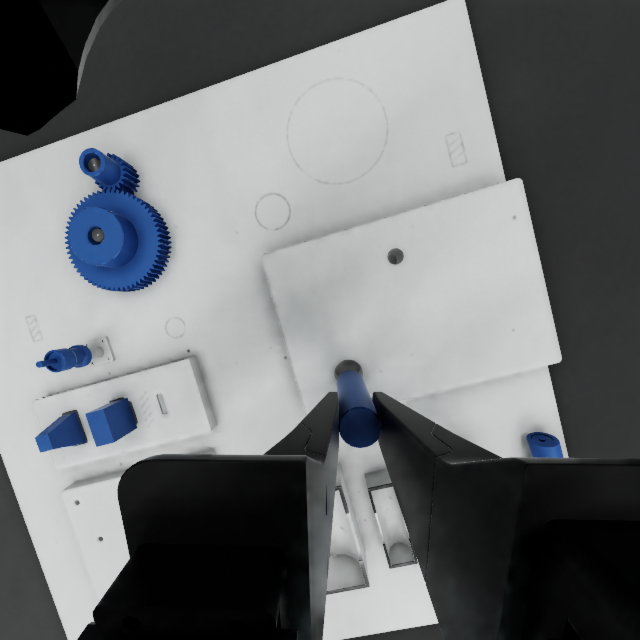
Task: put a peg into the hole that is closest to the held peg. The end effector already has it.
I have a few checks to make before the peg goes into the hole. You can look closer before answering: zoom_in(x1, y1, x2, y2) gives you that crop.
zoom_in(310, 330, 410, 430)
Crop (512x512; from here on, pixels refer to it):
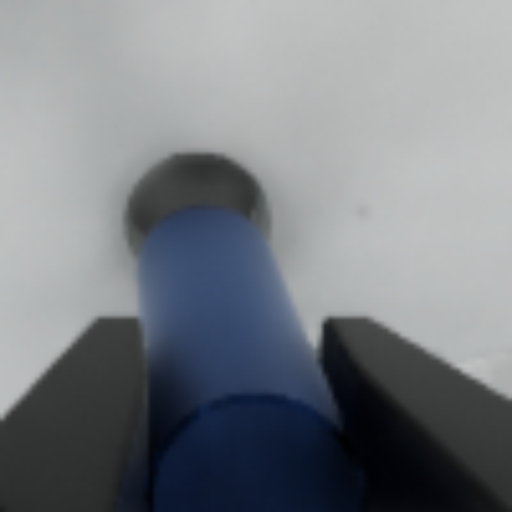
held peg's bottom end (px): [205, 271]
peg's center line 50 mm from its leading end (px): [256, 499]
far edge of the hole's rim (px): [213, 293]
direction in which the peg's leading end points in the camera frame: [0.05, -0.06, 1.00]
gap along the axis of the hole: 2.5 mm
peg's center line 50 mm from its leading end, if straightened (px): [255, 504]
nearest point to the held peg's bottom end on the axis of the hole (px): [199, 230]
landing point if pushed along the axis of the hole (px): [203, 264]
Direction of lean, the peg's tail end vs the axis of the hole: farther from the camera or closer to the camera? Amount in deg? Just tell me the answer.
0°
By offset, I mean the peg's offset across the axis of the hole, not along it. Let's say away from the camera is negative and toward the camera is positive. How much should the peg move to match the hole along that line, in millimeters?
+4.9 mm
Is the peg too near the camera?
No
